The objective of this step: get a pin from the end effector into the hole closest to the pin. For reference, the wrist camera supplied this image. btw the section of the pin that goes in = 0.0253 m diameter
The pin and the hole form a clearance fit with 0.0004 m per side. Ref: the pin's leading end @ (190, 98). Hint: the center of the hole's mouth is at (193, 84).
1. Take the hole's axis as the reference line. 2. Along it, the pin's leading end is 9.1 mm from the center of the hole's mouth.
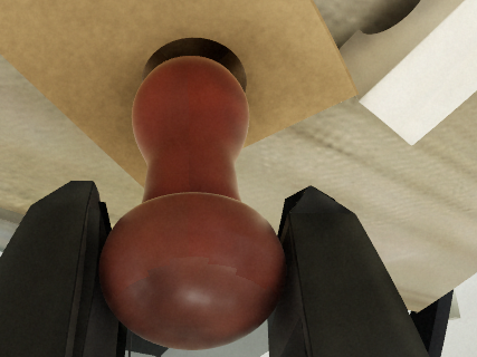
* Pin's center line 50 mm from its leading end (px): (192, 290)
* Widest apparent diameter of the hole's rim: 105 px
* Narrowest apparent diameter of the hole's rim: 88 px
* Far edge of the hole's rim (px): (193, 126)
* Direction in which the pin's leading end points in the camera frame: [-0.02, -0.74, 0.67]
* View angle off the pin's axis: 33 degrees
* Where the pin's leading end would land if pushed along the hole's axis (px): (190, 78)
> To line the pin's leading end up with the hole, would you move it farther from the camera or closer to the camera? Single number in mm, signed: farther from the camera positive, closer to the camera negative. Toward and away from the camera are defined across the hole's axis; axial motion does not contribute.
1.7
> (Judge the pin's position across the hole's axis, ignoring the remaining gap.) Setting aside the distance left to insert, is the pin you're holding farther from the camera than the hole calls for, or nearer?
Nearer
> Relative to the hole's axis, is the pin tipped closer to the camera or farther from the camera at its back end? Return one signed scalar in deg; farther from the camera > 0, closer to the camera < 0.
-1
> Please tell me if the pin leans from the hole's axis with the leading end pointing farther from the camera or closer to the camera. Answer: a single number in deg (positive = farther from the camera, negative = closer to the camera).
1
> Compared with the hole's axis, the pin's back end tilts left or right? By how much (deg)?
Right, 1 degree
